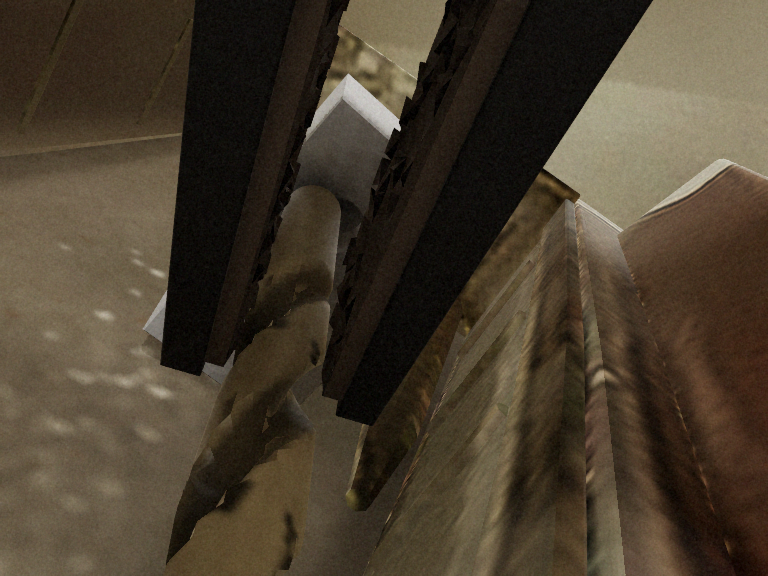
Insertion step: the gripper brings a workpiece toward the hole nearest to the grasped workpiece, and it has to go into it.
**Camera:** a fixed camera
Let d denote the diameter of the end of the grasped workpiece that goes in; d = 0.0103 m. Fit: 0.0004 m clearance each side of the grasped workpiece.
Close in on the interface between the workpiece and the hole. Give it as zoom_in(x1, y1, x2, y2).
zoom_in(220, 120, 400, 300)
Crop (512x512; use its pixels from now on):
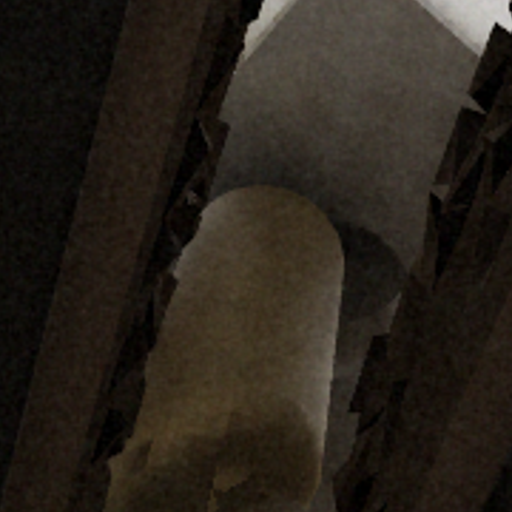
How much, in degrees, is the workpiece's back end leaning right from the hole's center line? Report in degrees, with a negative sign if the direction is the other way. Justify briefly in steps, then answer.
Leading end at (264, 259)
30 mm back along its center line: (224, 431)
If it were straight, that would be at (220, 440)
The difference has a component of 2.4 px right
At about 19.43 px/mm, that's 2.4 / 19.43 = 0.1 mm
Its back end leans asin(0.1 / 30) = 0° that way
So: 0
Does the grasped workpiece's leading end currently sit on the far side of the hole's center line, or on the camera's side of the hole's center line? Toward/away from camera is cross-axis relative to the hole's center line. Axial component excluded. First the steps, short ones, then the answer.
Leading end at (264, 259), hole at (329, 299)
Gap along the axis ≈ 2.5 mm
Pushed straight in, it lands at (267, 248)
Its miss has a component of 38.5 px towards the camera
Scale that way ≈ 14.35 px/mm
Offset = 38.5 / 14.35 = 2.7 mm
So: Camera's side
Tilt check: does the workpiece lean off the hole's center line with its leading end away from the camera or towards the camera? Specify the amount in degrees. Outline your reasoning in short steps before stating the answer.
Leading end at (264, 259)
30 mm back along its center line: (224, 431)
If it were straight, that would be at (220, 440)
The difference has a component of 9.9 px towards the camera
At about 17.7 px/mm, that's 9.9 / 17.7 = 0.6 mm
Its back end leans asin(0.6 / 30) = 1° that way, so its leading end points away from the camera
So: 1° away
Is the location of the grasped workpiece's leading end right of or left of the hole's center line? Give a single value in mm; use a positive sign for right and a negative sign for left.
-4.6
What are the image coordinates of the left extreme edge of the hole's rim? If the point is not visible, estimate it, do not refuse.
(246, 283)
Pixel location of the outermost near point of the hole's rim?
(345, 221)
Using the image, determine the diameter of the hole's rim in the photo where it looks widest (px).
166
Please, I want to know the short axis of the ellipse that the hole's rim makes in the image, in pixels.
156
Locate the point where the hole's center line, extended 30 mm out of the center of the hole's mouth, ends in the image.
(301, 484)
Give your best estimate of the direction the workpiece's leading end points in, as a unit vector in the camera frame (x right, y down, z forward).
[-0.02, -0.39, 0.92]
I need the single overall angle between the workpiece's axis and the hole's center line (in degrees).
1
